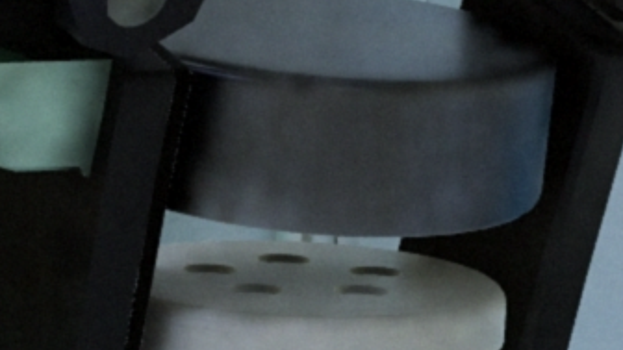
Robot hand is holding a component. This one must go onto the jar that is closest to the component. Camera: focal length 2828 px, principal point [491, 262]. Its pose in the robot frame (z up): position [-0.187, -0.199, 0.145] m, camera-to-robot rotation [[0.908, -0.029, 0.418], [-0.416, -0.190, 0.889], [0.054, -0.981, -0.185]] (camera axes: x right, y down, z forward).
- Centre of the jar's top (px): [297, 274]
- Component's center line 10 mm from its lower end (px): [317, 69]
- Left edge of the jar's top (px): [85, 266]
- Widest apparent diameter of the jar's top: 419 px
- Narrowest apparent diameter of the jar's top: 81 px
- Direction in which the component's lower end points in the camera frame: [-0.11, 0.96, 0.27]
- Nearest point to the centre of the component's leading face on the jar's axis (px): [301, 174]
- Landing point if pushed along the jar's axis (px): [303, 274]
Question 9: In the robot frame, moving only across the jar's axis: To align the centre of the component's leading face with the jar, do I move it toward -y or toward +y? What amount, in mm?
0 mm
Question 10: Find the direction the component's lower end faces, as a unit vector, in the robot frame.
[-0.01, 0.10, -0.99]
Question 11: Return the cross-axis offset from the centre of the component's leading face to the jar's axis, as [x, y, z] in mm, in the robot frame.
[-0.5, 0.1, 0.0]
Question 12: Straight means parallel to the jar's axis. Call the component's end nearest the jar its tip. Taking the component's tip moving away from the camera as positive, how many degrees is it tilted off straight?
5°
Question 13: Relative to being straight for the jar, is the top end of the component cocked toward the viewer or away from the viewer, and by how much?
Toward the viewer, 5°
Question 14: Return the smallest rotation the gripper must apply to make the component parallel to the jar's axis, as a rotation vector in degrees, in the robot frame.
[-6, -1, 0]
